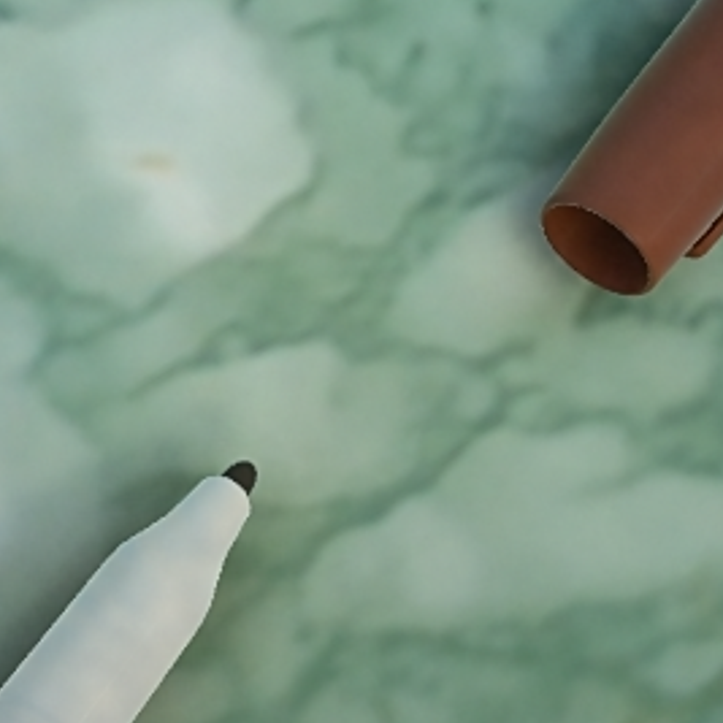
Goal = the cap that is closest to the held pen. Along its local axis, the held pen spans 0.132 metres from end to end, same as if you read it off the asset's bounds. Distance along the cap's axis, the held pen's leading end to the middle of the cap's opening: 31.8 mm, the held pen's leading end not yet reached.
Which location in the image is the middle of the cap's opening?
(596, 249)
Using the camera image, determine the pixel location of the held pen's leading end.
(251, 464)
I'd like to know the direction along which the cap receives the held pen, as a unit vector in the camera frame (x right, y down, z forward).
[0.62, -0.70, 0.35]
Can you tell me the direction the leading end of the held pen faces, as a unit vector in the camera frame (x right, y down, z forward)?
[0.54, -0.64, 0.55]
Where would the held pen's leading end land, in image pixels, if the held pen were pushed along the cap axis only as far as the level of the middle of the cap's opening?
(494, 168)
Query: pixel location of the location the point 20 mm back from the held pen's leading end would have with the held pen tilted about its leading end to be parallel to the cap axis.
(85, 665)
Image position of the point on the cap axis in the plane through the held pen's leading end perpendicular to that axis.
(356, 549)
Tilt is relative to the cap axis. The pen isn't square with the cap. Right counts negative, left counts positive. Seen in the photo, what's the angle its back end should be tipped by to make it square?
2°
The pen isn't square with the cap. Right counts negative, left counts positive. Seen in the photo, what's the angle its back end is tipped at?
-2°
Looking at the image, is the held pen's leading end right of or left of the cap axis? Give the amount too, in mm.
Left, 9.9 mm
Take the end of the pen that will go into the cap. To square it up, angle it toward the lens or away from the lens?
Toward the lens
